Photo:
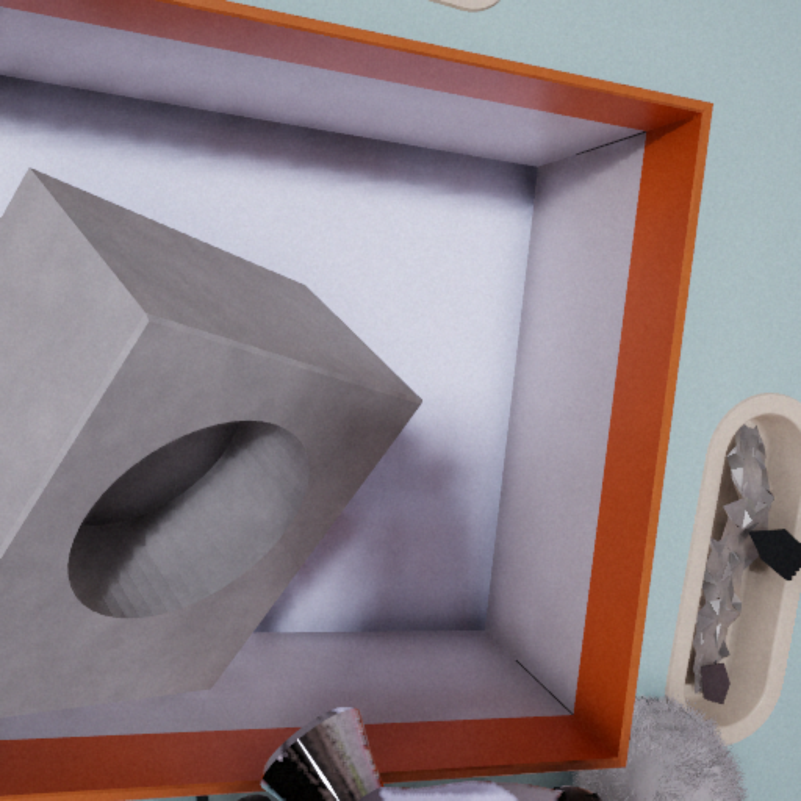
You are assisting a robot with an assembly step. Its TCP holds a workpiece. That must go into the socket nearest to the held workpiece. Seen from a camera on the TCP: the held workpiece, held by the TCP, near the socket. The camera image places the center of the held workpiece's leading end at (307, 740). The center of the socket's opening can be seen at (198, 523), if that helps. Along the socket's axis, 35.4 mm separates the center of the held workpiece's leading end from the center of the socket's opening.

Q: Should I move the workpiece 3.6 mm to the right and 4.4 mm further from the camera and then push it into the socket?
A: Not yet. Tilt the workpiece's back end 5° nearer to the camera, pivoting on its leading end. Then make that move, and push it straight in.
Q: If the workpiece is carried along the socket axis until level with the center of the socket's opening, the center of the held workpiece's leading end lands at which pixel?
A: (164, 523)
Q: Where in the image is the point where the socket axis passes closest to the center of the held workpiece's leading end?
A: (341, 731)
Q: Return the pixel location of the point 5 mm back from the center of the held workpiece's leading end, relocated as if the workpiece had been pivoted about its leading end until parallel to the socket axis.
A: (332, 778)
